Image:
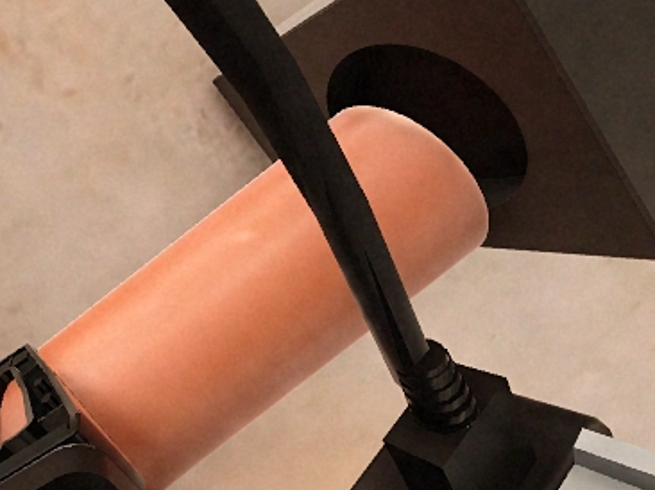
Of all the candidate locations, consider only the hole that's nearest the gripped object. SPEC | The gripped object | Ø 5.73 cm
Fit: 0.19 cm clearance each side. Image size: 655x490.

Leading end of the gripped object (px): (399, 181)
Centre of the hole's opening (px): (412, 134)
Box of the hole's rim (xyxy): [326, 44, 526, 212]
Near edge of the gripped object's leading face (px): (446, 142)
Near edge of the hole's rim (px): (473, 73)
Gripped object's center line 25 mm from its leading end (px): (336, 231)
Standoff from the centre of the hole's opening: 7.2 mm
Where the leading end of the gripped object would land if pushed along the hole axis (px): (416, 166)
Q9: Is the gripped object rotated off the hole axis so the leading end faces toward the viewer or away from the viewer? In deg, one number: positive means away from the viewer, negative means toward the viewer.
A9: -3
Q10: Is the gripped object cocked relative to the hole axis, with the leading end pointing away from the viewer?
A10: No
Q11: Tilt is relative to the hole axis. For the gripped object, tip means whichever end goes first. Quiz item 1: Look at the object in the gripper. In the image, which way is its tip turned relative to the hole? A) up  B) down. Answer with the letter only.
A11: B
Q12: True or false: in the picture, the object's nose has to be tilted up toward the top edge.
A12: True
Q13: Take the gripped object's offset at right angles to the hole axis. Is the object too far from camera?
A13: Yes
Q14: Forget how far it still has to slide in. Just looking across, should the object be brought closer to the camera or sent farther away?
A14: closer
